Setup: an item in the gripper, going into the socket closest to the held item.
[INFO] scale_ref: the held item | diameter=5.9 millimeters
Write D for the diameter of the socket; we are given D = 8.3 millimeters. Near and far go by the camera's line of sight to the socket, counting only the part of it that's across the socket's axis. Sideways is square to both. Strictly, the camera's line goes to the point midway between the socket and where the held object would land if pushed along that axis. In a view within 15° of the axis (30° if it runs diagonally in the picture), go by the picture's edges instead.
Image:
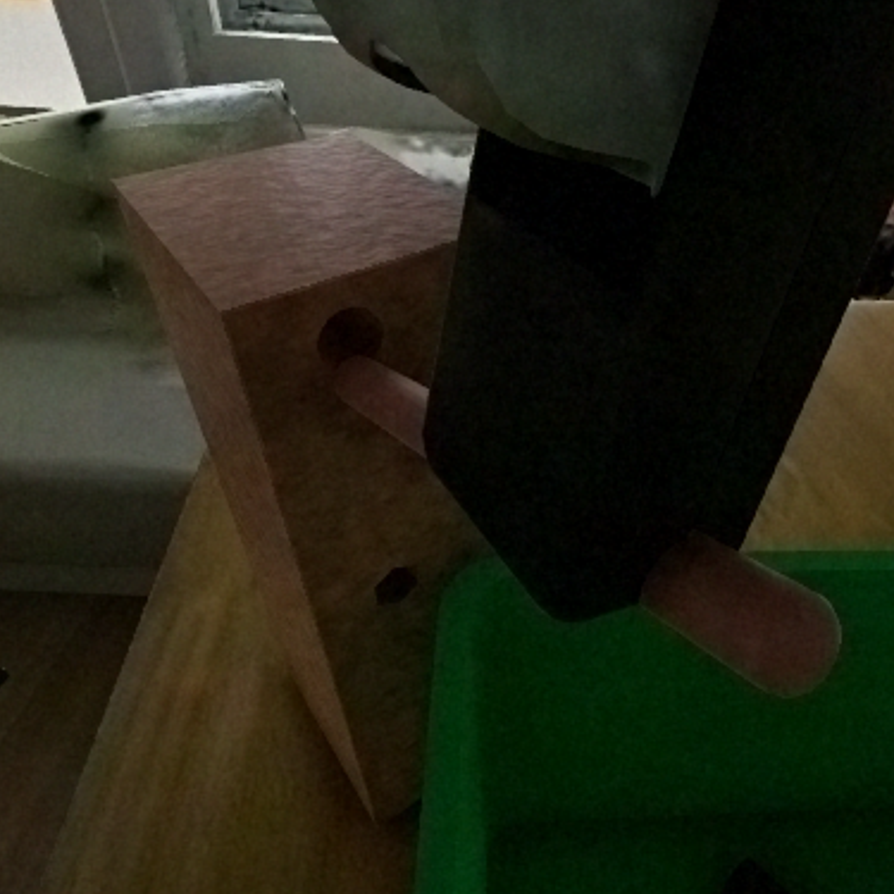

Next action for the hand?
Swing the item's rear end 7° toward the bottom of the picture and 15° away from the viewer, pivoting on its leading end. Move the item 3.0 mm toward the top of the picture and 3.3 mm toward the viewer. Then push it straight in.
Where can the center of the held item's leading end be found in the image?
x=353, y=377
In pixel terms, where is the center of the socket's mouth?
x=351, y=339
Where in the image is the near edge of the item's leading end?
x=336, y=361
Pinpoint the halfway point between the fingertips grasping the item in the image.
x=565, y=509
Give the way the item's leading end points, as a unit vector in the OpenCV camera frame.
[-0.58, -0.25, 0.77]
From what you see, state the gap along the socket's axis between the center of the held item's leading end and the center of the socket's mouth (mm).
1.3 mm
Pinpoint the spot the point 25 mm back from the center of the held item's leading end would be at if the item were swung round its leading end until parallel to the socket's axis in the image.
x=466, y=494
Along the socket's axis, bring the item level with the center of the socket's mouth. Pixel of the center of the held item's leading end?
x=348, y=372
